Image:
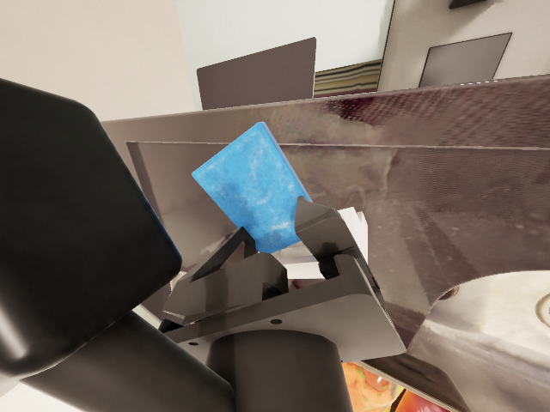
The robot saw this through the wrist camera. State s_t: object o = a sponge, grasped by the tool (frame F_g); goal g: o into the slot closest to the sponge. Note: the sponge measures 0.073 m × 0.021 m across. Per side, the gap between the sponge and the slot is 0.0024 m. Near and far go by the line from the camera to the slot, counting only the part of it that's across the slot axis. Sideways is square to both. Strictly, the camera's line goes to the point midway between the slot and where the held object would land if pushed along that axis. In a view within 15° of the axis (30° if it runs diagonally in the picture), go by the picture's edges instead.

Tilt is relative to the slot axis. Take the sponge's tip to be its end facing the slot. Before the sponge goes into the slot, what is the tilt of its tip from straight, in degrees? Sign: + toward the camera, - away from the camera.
+4°
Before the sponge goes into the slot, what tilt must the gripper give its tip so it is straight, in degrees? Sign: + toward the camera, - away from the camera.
-4°
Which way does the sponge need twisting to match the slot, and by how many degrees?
Clockwise, 18°
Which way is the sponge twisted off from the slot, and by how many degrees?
Counterclockwise, 18°
